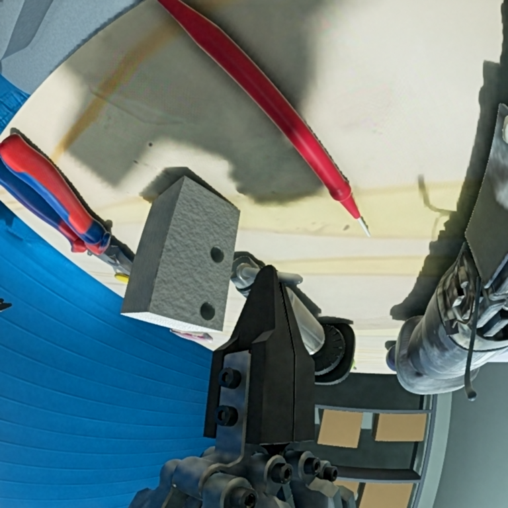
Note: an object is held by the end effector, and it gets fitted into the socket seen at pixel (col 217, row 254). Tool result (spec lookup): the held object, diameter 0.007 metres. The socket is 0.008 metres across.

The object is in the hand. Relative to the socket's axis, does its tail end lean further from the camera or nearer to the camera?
Nearer

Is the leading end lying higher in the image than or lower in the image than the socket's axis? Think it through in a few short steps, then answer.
Leading end at (241, 271), socket at (217, 254)
Gap along the axis ≈ 15.3 mm
Pushed straight in, it lands at (218, 276)
Its miss has a component of 21.6 px toward the bottom of the picture
Scale that way ≈ 2.16 px/mm
Offset = 21.6 / 2.16 = 10.0 mm
Answer: Lower

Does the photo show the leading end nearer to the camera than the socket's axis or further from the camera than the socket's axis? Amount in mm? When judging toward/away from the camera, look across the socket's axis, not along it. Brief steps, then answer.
Leading end at (241, 271), socket at (217, 254)
Gap along the axis ≈ 15.3 mm
Pushed straight in, it lands at (218, 276)
Its miss has a component of 4.8 px nearer to the camera
Scale that way ≈ 1.64 px/mm
Offset = 4.8 / 1.64 = 2.9 mm
Answer: Nearer, 2.9 mm
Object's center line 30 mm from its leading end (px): (296, 279)
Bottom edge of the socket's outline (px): (219, 262)
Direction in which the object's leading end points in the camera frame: [-0.65, -0.04, 0.76]
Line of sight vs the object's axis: 38°
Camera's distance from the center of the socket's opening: 12.1 cm
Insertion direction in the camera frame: [-0.72, 0.21, 0.66]
